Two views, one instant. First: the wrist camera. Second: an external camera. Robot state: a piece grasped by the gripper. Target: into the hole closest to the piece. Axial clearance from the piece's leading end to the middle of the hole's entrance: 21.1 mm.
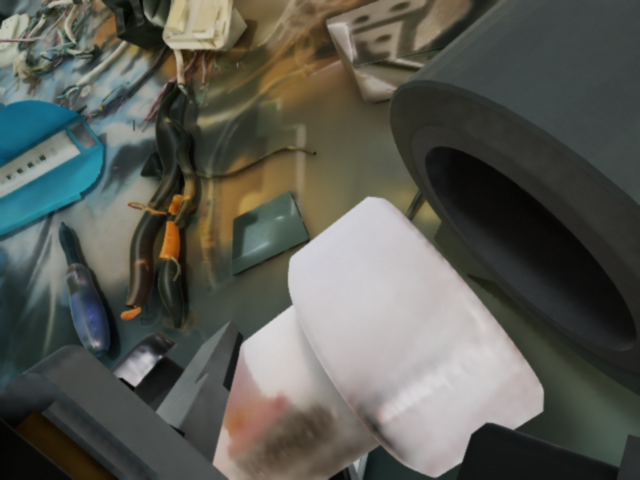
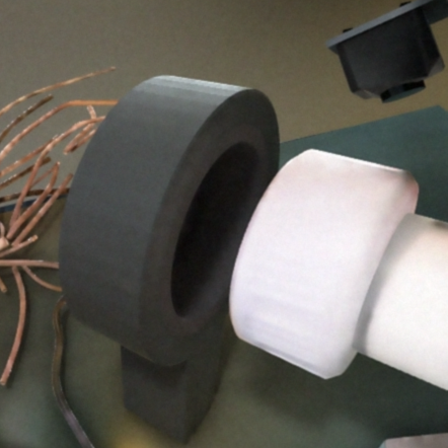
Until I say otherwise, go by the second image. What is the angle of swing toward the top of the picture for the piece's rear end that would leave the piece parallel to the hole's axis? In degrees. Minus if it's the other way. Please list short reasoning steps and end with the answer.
Leading end at (273, 244)
30 mm back along its center line: (361, 275)
If it were straight, that would be at (362, 273)
The difference has a component of 1.8 px toward the bottom of the picture
At about 3.0 px/mm, that's 1.8 / 3.0 = 0.6 mm
Its rear end leans asin(0.6 / 30) = 1° that way, so its leading end points toward the top of the picture
Answer: 1
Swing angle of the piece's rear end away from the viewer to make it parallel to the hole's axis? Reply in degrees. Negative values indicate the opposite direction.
1
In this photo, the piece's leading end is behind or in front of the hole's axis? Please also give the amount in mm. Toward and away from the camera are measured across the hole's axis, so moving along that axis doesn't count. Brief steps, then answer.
The second image: leading end at (273, 244), hole at (220, 234)
The first image: leading end at (450, 286), hole at (506, 244)
Let g be the gap along the axis, d the offset away from the second image's camera, and s the offset downward in the second image
s ≈ -2.5 mm
In the second image it looks 19.1 mm out along the axis: 0.94 g + 0.34 d = 19.1
In the first image it looks 0.0 mm across the axis (down is positive): 0.76 d - 0.65 s = 0.0
Solving: g = 21.1 mm, d = -2.1 mm
Answer: 2.1 mm in front
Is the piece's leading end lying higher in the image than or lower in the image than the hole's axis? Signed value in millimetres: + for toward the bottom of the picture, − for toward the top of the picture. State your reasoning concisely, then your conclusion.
Leading end at (273, 244), hole at (220, 234)
Gap along the axis ≈ 21.1 mm
Pushed straight in, it lands at (220, 227)
Its miss has a component of 6.5 px toward the top of the picture
Scale that way ≈ 2.56 px/mm
Offset = 6.5 / 2.56 = 2.5 mm
Answer: -2.5
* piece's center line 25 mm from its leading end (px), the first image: (383, 334)
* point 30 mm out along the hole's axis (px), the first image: (426, 304)
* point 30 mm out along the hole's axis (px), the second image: (297, 259)
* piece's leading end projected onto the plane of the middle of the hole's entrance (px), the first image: (509, 242)
